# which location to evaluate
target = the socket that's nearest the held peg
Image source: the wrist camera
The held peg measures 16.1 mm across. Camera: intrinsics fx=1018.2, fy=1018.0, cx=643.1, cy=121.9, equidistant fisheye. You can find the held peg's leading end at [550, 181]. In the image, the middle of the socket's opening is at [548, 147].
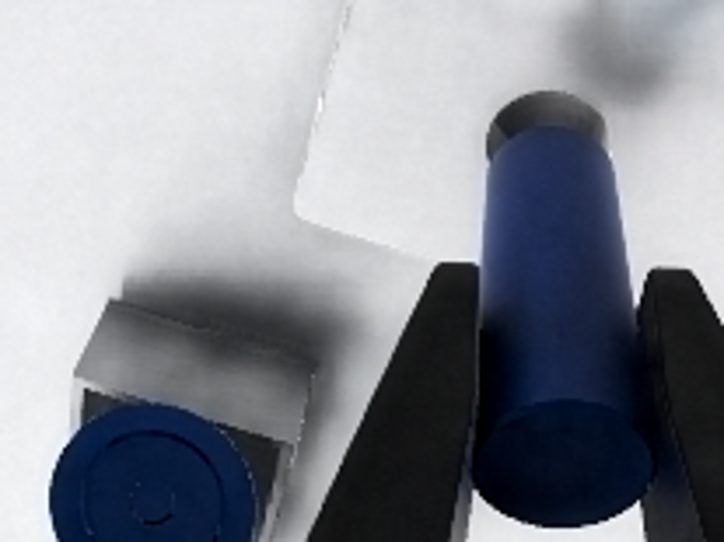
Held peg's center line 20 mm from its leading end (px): [554, 275]
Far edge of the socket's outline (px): [550, 199]
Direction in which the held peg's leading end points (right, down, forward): [-0.10, -0.45, 0.89]
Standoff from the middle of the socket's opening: 1.2 cm
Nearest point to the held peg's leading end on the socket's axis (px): [550, 196]
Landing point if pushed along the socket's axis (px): [549, 133]

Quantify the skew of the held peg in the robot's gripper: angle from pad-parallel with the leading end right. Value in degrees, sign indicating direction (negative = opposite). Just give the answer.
0.7

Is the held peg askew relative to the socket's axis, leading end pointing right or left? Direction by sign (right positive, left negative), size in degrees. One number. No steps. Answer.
0.2

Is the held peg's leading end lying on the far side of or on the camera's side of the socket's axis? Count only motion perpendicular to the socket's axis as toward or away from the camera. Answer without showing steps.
Camera's side

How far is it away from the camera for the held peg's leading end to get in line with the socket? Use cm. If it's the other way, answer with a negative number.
0.2
